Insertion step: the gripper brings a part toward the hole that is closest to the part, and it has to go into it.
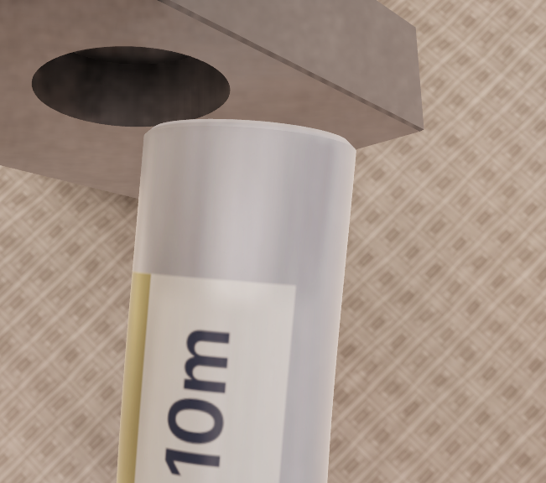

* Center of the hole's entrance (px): [132, 91]
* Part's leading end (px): [250, 137]
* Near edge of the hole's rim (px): [123, 46]
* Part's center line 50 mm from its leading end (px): [228, 418]
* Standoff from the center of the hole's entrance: 1.51 cm
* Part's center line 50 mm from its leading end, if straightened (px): [259, 424]
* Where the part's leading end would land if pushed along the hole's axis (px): [247, 59]
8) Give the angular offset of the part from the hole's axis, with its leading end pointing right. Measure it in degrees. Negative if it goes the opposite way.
5
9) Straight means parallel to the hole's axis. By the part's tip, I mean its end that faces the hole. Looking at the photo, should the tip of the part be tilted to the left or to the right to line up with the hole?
To the left.
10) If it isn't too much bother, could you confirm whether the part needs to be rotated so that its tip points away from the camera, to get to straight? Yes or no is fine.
Yes
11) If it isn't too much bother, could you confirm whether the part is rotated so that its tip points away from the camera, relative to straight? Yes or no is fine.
No
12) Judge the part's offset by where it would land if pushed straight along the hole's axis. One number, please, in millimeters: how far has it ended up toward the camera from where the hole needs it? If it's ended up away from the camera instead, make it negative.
+14.2 mm
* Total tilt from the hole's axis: 12°
